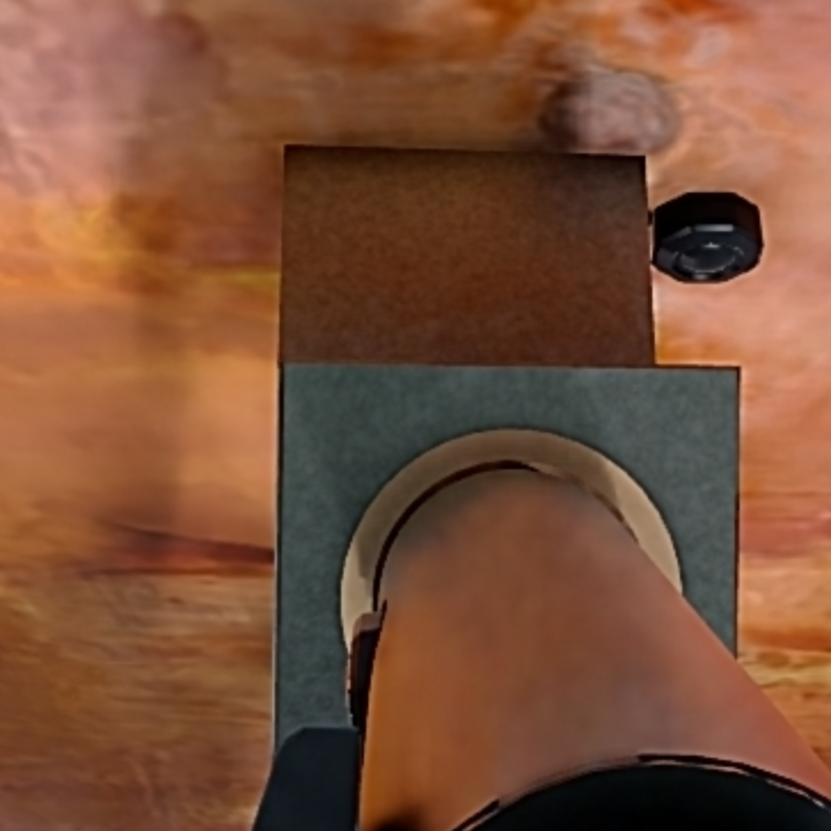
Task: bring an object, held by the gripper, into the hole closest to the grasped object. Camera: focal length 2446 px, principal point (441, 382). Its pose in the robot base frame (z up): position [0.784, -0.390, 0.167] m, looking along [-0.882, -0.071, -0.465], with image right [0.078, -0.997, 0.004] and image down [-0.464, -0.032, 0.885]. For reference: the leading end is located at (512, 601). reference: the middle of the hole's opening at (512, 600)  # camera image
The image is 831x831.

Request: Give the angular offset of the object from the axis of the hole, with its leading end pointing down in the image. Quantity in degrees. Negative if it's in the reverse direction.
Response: -3.8
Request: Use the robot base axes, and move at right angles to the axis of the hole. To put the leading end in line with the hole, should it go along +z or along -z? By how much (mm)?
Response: 0.0 mm
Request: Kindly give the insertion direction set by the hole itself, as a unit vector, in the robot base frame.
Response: [-0.89, 0.00, -0.45]
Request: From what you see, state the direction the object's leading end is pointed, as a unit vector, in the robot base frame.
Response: [-0.86, -0.06, -0.51]
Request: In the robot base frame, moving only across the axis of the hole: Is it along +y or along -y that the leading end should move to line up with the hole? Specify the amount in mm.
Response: -y, 0.1 mm
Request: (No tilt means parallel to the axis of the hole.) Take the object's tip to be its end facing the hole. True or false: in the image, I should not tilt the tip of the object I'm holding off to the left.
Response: False
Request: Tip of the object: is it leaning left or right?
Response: Right.
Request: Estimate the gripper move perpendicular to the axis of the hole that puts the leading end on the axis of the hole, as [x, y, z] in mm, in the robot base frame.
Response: [0.0, -0.1, 0.0]
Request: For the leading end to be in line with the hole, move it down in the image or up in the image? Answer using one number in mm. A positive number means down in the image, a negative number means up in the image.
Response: 0.0
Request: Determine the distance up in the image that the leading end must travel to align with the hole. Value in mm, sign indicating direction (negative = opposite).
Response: 0.0
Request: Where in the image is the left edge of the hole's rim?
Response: (371, 601)
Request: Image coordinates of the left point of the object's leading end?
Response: (378, 601)
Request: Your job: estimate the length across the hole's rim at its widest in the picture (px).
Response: 281 px
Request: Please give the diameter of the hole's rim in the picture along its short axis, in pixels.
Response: 276 px
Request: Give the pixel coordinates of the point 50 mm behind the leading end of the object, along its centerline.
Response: (540, 690)
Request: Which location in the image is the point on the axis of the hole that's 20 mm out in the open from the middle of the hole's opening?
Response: (534, 615)
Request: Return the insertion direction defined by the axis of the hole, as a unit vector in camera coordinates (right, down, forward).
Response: [-0.07, 0.02, 1.00]
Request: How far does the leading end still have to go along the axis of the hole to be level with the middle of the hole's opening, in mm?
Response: Hard to tell from nearly end-on: probably 0 to 19 mm. A side view would settle it.
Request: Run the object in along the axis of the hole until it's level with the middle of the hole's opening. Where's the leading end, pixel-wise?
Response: (510, 600)
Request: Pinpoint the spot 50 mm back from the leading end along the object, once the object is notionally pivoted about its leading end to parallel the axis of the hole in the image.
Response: (578, 647)
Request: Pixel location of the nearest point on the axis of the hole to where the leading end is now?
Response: (513, 601)
